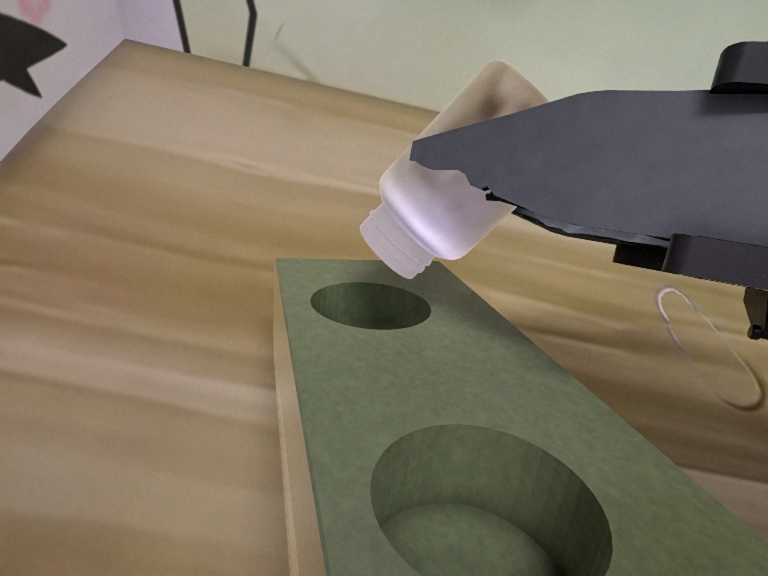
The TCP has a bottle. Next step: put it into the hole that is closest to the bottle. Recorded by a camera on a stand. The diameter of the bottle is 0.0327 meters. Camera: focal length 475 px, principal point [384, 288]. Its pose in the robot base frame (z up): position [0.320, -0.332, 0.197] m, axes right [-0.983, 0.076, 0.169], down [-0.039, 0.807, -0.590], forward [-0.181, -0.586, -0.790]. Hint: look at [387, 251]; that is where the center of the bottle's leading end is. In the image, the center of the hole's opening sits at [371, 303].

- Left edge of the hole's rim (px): [311, 297]
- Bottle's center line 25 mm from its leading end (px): [448, 190]
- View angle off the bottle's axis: 76 deg
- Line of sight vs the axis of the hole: 68 deg
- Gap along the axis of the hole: 16.8 mm
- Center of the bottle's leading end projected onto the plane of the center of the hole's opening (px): [381, 303]
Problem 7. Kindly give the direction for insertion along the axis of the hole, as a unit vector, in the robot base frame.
[0.00, 0.54, -0.84]
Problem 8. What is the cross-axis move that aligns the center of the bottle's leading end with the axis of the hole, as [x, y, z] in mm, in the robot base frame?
[3.1, -0.2, -0.1]
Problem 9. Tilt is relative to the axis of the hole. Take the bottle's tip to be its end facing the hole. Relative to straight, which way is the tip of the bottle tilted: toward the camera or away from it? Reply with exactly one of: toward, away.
away
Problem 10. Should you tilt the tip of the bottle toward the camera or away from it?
toward
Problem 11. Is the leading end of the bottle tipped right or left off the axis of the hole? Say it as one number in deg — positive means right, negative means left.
-38
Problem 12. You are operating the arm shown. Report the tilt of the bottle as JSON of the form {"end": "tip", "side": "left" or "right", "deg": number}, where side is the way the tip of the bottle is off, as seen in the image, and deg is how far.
{"end": "tip", "side": "left", "deg": 38}
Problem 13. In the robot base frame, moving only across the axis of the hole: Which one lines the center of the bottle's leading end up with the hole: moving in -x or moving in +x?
+x
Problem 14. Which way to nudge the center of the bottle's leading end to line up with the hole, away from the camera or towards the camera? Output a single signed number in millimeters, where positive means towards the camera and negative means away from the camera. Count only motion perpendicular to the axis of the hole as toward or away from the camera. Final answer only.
0.3
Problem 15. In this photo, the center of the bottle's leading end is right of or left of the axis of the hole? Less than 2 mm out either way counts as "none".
Right
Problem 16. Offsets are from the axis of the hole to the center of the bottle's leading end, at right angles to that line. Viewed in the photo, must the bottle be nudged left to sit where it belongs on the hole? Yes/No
Yes
